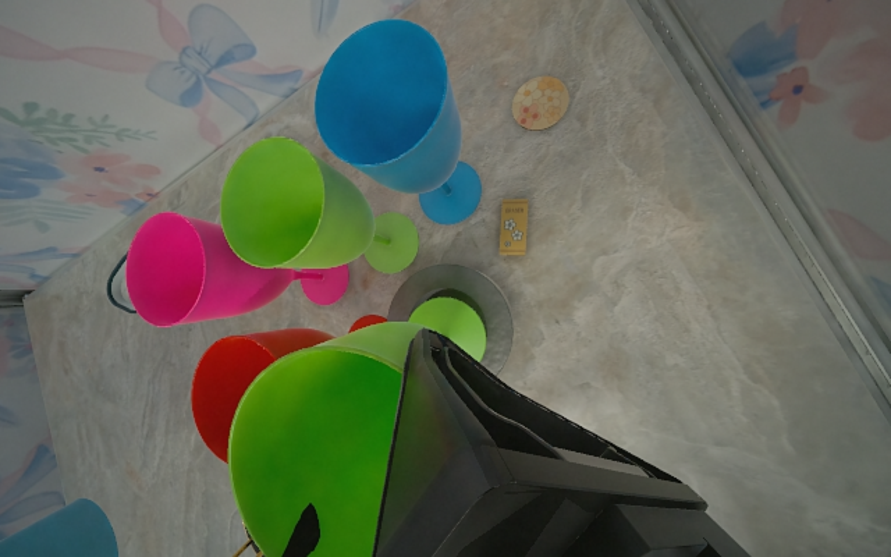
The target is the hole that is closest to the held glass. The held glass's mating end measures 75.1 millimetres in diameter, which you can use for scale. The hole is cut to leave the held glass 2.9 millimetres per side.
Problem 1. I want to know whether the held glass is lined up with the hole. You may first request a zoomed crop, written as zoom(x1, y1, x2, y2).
zoom(160, 160, 540, 540)
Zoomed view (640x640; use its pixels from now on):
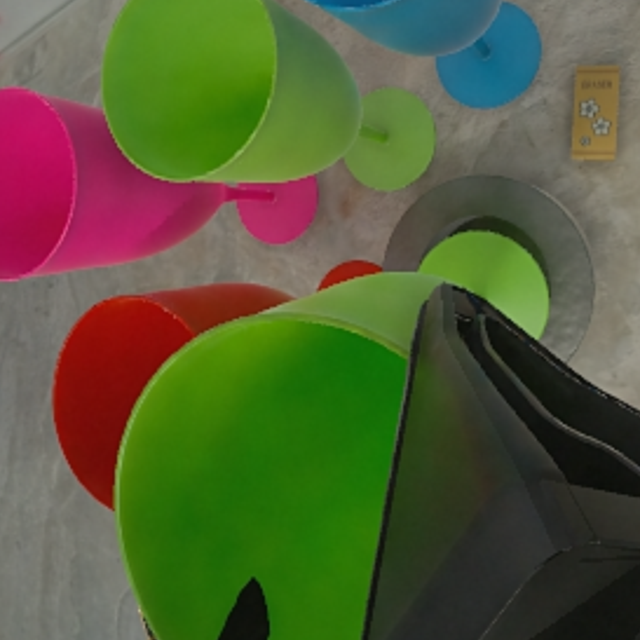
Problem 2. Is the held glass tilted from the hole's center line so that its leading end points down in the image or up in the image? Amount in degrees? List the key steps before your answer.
Leading end at [479, 299]
50 mm back along its center line: [456, 330]
If it were straight, that would be at [448, 321]
The difference has a component of 8.3 px down in the image
At about 2.32 px/mm, that's 8.3 / 2.32 = 3.6 mm
Its tail end leans asin(3.6 / 50) = 4° that way, so its leading end points up in the image
Final answer: up, 4°
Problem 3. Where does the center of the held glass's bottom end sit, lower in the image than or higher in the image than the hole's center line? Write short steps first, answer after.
Leading end at [479, 299], hole at [481, 284]
Gap along the axis ≈ 19.1 mm
Pushed straight in, it lands at [488, 293]
Its miss has a component of 8.6 px down in the image
Scale that way ≈ 1.72 px/mm
Offset = 8.6 / 1.72 = 5.0 mm
Final answer: lower
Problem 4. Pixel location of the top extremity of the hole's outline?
[481, 215]
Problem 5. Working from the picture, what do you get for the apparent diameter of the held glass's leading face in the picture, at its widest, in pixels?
140 px
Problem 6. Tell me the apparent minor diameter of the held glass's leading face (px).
132 px
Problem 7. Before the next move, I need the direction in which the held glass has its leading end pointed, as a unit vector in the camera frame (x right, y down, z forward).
[0.19, -0.05, 0.98]
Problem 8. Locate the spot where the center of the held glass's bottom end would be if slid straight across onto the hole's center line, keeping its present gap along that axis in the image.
[471, 289]
